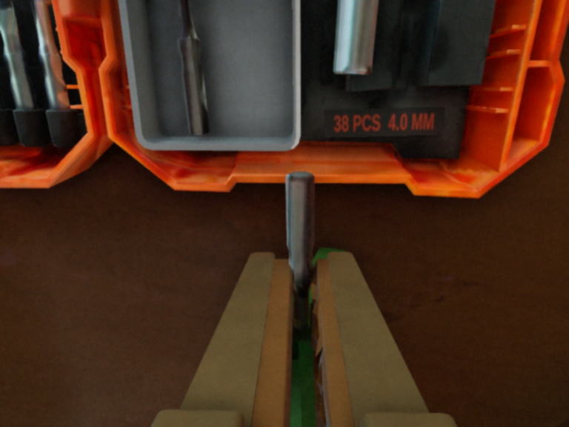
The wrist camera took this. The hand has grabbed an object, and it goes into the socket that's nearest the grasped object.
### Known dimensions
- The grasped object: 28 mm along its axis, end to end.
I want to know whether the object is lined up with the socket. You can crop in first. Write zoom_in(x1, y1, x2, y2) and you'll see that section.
zoom_in(190, 160, 410, 380)
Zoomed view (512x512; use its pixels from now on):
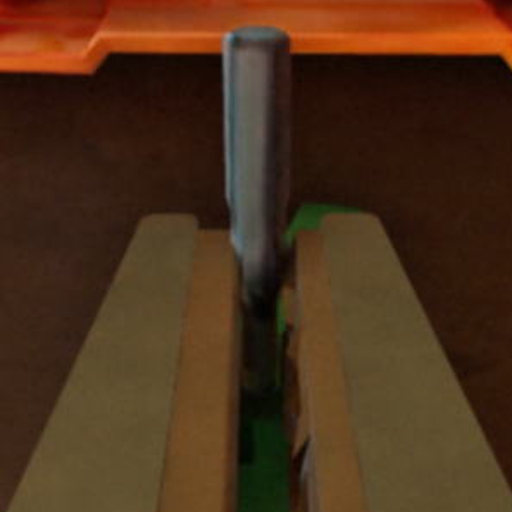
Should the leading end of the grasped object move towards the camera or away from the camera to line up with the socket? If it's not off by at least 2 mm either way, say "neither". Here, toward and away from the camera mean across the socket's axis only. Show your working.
Leading end at (260, 387), socket at (232, 439)
Gap along the axis ≈ 2.4 mm
Pushed straight in, it lands at (260, 413)
Its miss has a component of 25.6 px away from the camera
Scale that way ≈ 8.89 px/mm
Offset = 25.6 / 8.89 = 2.9 mm
Final answer: towards
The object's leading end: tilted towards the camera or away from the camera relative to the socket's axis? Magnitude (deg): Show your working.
If it were straight, the object would be seen about 53° from end-on
It's seen about 53° from end-on
Its rear end leans 53 - 53 = 0°
Final answer: 0 degrees
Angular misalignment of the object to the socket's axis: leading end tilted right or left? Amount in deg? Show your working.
Leading end at (260, 387)
20 mm back along its center line: (257, 145)
If it were straight, that would be at (254, 145)
The difference has a component of 3.0 px right
At about 14.47 px/mm, that's 3.0 / 14.47 = 0.2 mm
Its rear end leans asin(0.2 / 20) = 1° that way, so its leading end points left
Final answer: left, 1 degree
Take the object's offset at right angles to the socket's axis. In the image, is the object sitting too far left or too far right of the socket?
Right
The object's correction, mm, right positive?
-2.2 mm
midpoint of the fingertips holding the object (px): (259, 295)
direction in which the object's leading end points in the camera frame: [0.02, 0.94, 0.33]
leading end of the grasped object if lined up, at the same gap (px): (231, 412)
